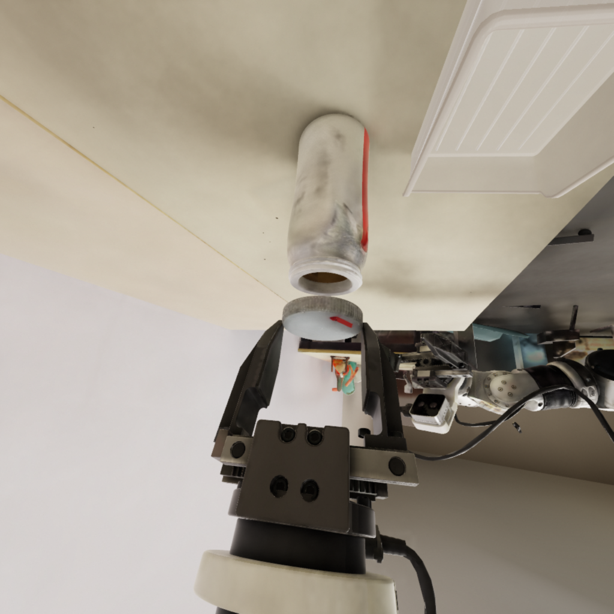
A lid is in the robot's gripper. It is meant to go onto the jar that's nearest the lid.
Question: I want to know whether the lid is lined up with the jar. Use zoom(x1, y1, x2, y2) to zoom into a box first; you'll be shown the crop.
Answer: zoom(250, 230, 390, 370)
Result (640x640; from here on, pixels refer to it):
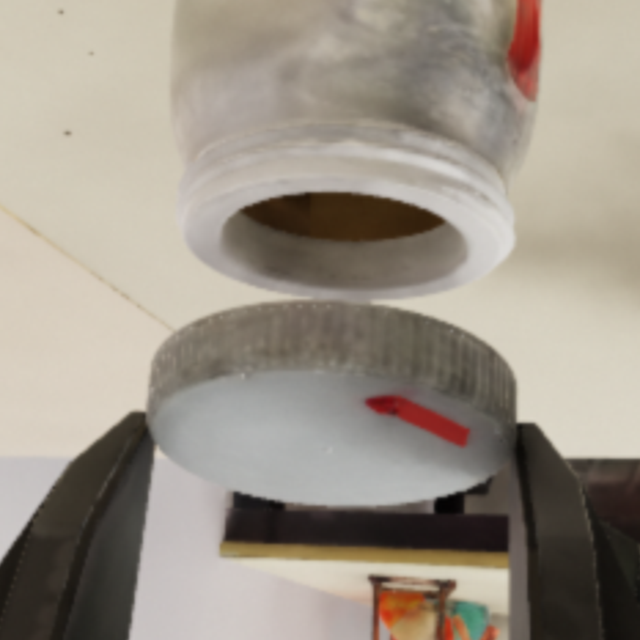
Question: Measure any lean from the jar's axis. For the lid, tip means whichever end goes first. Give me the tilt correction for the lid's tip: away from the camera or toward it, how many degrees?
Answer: Toward the camera, 10°
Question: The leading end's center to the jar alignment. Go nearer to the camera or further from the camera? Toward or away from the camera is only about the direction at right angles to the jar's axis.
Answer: Nearer
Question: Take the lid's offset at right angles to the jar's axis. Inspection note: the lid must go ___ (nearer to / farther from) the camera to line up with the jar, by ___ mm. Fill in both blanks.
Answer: Nearer to, 11.4 mm
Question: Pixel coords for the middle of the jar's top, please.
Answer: [340, 249]
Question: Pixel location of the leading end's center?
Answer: [331, 386]
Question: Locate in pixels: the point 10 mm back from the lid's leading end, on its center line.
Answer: [327, 453]
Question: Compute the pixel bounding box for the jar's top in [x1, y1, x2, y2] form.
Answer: [180, 177, 504, 302]
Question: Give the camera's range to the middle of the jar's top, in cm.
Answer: 15.3 cm
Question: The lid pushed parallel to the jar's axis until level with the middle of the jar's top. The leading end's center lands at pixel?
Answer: [339, 278]
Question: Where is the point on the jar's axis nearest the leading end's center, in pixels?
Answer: [332, 364]
